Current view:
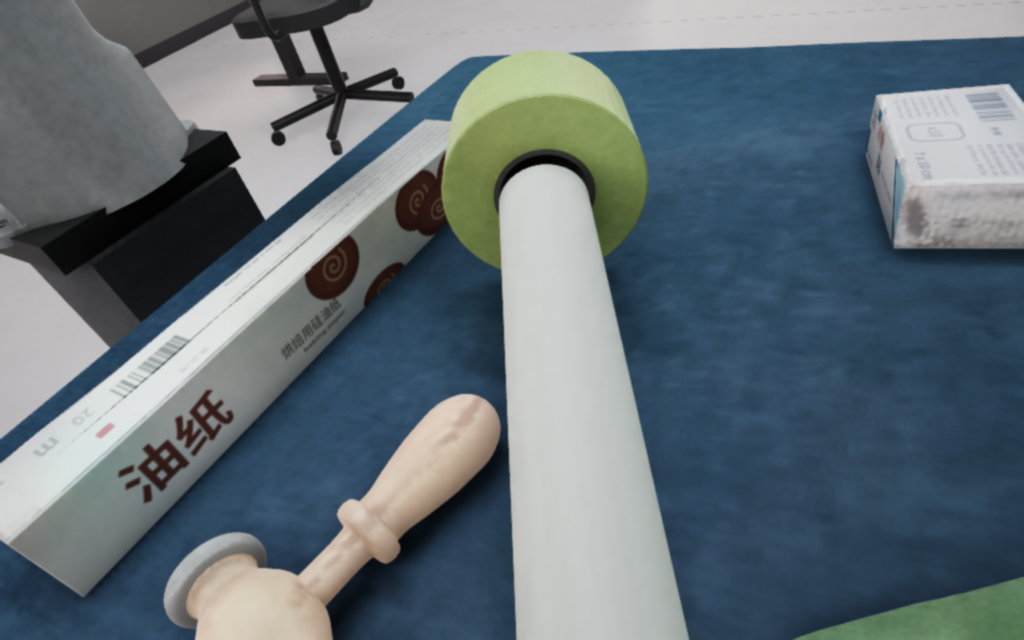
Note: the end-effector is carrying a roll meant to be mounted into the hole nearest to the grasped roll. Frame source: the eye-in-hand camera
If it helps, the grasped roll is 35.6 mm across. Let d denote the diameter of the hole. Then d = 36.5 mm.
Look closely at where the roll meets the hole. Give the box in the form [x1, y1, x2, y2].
[280, 140, 690, 550]
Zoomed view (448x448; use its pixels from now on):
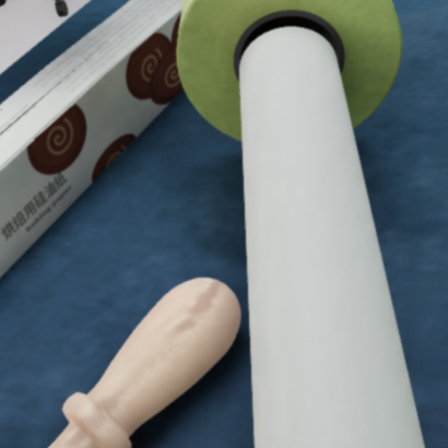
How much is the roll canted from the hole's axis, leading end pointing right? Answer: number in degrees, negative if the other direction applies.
-1.1
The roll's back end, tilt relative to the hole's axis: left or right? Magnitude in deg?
Right, 1.1°
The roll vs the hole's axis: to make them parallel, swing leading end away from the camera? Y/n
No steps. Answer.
Yes
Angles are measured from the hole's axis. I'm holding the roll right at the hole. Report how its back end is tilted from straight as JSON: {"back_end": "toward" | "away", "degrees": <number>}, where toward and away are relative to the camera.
{"back_end": "away", "degrees": 3.9}
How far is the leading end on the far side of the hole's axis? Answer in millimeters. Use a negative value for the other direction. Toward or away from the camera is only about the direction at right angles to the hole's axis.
-0.4
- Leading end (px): x=288, y=69
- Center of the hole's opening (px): x=289, y=61
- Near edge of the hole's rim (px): x=284, y=16
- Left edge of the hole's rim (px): x=240, y=67
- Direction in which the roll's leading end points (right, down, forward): [-0.04, -0.72, 0.69]
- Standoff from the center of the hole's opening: 6.1 mm
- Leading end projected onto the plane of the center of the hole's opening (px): x=287, y=61
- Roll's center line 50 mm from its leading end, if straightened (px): x=296, y=156
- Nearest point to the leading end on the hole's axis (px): x=289, y=70
